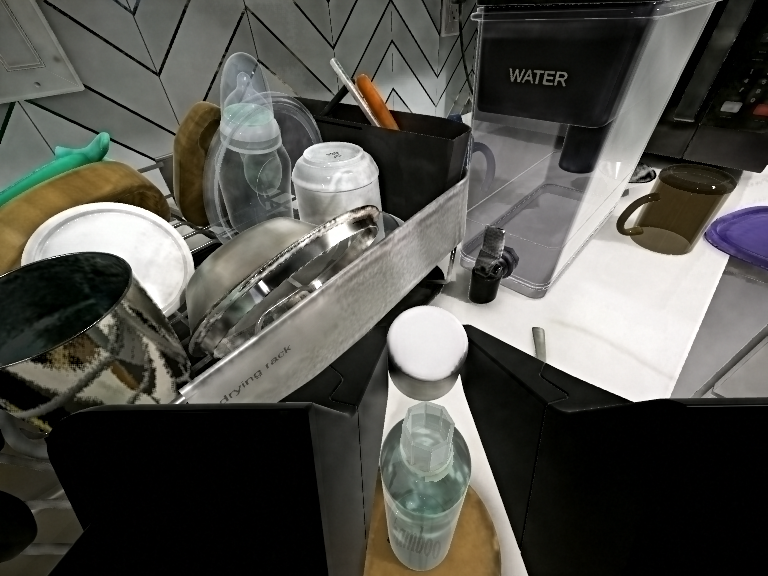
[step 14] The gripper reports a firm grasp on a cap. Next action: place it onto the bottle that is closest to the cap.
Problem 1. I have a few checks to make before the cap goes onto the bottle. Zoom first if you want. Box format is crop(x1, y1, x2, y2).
crop(350, 290, 560, 500)
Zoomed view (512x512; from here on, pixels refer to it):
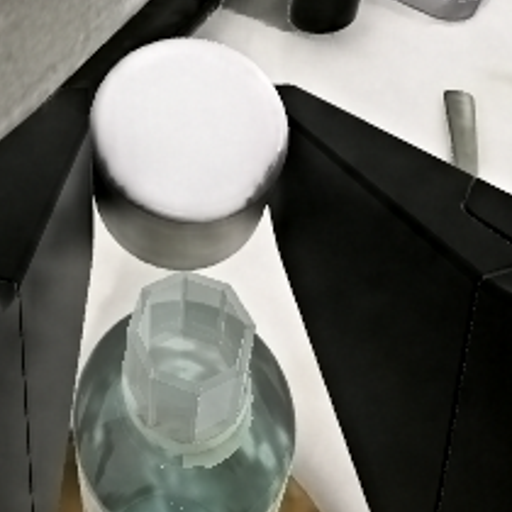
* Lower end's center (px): (178, 183)
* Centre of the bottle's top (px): (191, 328)
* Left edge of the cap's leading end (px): (93, 173)
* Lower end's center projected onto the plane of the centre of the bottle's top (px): (174, 259)
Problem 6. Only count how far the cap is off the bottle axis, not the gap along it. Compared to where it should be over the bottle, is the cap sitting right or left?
left
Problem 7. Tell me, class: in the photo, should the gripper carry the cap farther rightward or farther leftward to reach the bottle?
It should carry it farther rightward.
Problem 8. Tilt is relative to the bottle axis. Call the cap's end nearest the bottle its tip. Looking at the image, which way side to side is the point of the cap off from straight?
Left
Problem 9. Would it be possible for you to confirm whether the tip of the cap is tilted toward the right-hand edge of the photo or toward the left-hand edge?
It is tilted toward the left-hand edge.
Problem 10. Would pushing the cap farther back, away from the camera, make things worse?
Yes
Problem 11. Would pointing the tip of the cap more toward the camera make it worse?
No
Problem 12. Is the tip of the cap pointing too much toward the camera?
No
